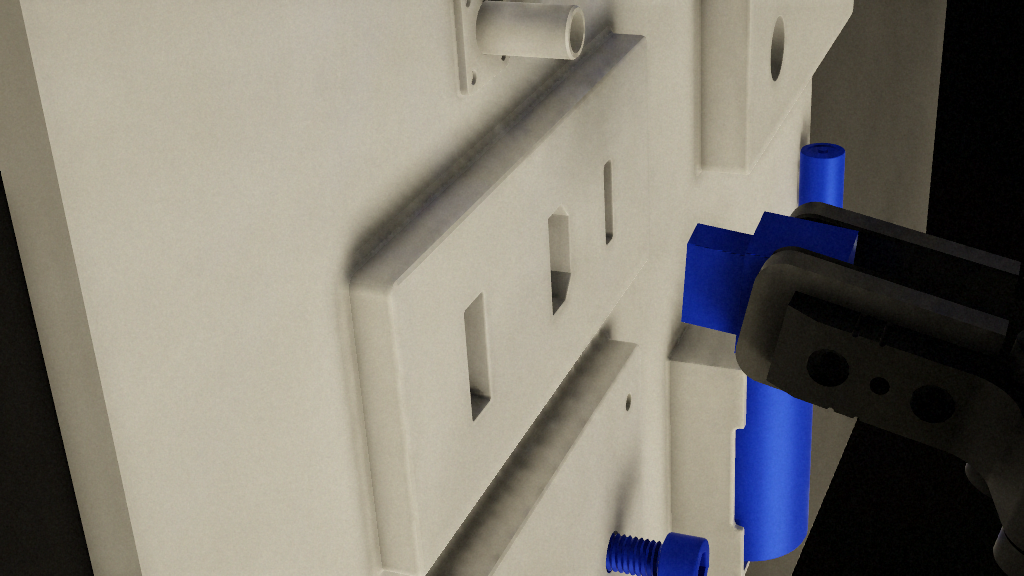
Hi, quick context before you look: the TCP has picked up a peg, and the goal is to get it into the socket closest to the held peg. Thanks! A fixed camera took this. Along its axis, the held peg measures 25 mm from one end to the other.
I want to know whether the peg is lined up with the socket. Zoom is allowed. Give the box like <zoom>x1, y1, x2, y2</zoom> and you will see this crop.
<zoom>450, 30, 800, 380</zoom>
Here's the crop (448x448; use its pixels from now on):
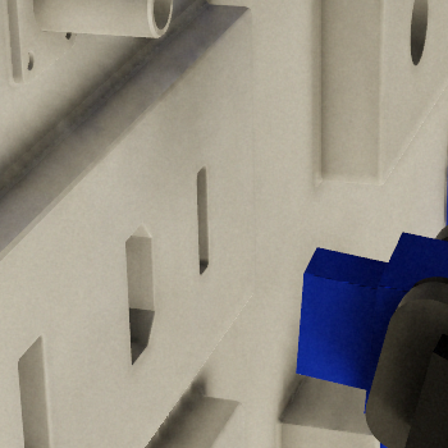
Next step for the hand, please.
Tilt the peg's back end 6° up in the image and 3° toward the camera, pivoting on its leading end. Move the peg 5.0 mm away from the camera. Then push it straight in.
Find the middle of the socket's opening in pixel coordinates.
[142, 289]
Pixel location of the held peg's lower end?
[308, 306]
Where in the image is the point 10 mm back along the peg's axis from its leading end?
[383, 323]
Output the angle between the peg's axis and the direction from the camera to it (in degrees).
79°
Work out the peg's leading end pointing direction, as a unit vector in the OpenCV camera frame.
[-0.93, -0.22, 0.30]
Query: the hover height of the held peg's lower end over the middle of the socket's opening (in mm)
24.9 mm
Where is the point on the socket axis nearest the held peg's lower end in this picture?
[317, 309]
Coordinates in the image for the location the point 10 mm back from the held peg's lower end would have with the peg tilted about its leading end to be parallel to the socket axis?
[384, 315]
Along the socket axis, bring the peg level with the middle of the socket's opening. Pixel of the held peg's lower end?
[130, 285]
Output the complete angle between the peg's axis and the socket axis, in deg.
7°
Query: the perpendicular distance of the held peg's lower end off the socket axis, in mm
5.1 mm
